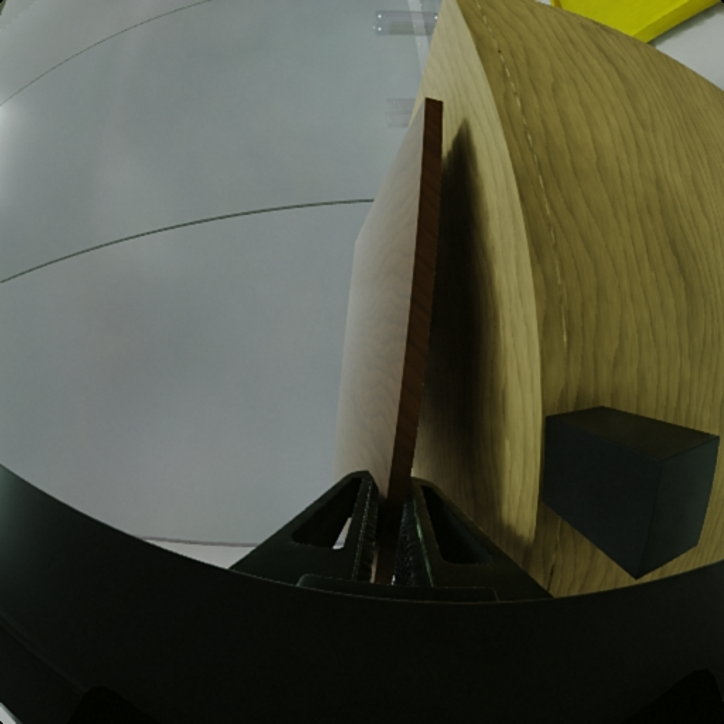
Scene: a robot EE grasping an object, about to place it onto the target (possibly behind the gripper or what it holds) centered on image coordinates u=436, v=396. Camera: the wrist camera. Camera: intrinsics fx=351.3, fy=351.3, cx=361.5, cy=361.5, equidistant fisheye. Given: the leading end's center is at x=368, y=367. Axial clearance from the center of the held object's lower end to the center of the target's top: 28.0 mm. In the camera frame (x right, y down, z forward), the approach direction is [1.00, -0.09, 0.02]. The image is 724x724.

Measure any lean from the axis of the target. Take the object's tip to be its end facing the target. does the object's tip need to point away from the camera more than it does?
no
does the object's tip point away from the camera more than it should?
yes
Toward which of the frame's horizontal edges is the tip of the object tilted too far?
Toward the bottom edge
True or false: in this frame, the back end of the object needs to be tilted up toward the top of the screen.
False
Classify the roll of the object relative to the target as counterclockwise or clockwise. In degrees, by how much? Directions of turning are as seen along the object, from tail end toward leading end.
Clockwise, 1.4 deg
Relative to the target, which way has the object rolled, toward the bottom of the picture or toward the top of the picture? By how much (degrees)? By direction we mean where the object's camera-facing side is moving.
Down, 1.4 deg
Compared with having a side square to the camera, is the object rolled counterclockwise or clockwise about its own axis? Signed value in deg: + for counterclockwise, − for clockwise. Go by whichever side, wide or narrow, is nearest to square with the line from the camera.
-4.1
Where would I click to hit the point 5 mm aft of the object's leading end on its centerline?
x=357, y=366
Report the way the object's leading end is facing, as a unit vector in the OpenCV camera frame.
[0.99, 0.10, 0.14]
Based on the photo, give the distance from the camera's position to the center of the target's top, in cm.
15.4 cm
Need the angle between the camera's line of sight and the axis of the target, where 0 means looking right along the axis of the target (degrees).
77.4 deg
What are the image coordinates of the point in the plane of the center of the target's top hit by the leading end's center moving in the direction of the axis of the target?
x=433, y=362
